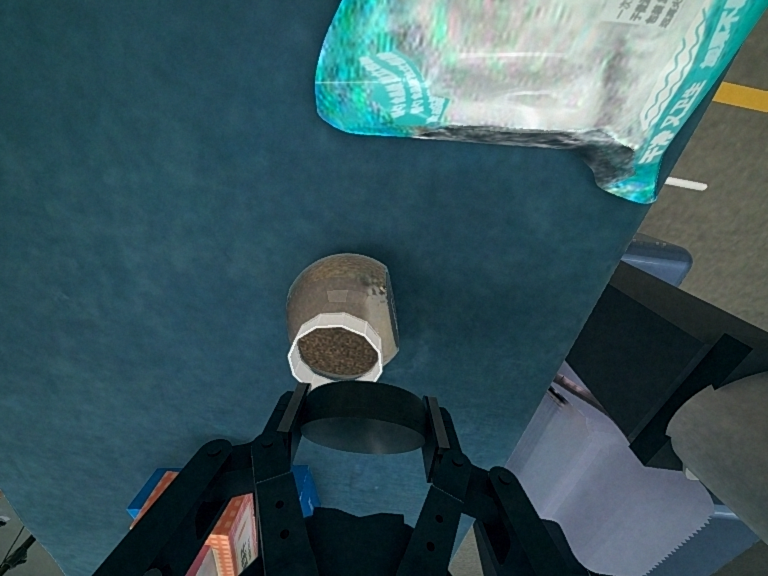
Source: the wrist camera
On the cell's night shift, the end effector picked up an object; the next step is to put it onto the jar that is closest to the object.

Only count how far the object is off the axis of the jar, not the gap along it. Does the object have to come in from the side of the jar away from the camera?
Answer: Yes

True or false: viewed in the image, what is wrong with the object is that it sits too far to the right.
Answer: True

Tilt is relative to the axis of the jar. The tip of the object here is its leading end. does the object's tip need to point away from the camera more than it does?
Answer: yes

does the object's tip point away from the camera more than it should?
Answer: no

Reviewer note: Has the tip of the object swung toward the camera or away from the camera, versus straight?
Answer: The tip has swung 21.5° toward the camera.
